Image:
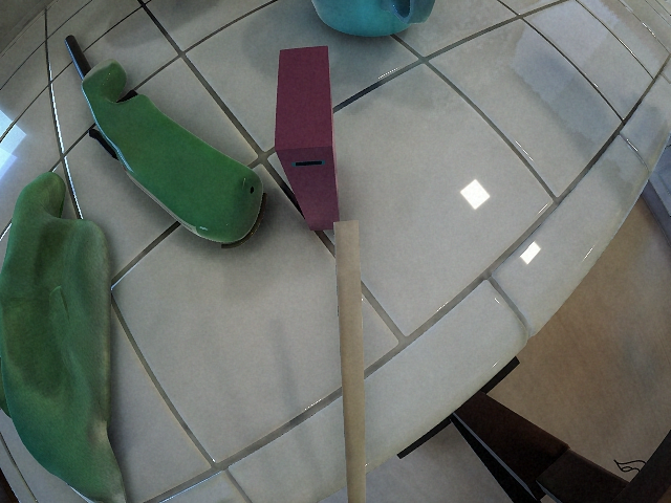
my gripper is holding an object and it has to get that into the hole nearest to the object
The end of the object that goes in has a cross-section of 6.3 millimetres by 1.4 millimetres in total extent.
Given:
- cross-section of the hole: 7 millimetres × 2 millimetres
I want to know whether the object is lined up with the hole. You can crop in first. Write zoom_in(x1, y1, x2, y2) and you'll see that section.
zoom_in(230, 80, 470, 320)
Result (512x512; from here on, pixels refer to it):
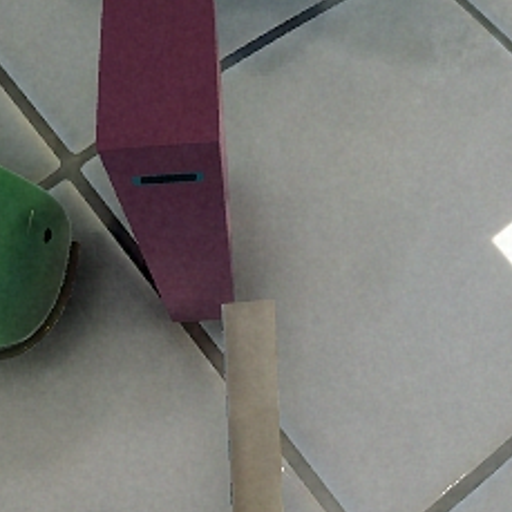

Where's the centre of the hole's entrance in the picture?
x=167, y=178

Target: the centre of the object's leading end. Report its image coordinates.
x=247, y=300

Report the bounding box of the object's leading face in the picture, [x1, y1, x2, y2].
[220, 299, 274, 302]

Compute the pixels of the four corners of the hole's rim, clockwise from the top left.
x=137, y=177, x=196, y=173, x=197, y=180, x=140, y=184

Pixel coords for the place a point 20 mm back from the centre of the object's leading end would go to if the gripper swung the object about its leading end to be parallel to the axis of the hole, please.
x=256, y=470

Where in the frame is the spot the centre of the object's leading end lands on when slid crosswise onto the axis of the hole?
x=170, y=293

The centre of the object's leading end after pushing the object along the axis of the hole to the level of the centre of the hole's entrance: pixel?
x=241, y=190

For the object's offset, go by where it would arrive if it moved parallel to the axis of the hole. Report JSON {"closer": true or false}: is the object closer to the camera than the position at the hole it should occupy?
{"closer": false}

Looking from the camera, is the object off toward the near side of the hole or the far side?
Far side

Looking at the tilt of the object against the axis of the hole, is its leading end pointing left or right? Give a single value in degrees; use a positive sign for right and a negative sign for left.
0

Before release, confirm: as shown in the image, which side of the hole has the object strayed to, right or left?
Right

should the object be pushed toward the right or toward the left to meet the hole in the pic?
toward the left

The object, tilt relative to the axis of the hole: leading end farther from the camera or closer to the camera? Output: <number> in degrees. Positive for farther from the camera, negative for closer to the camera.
-16
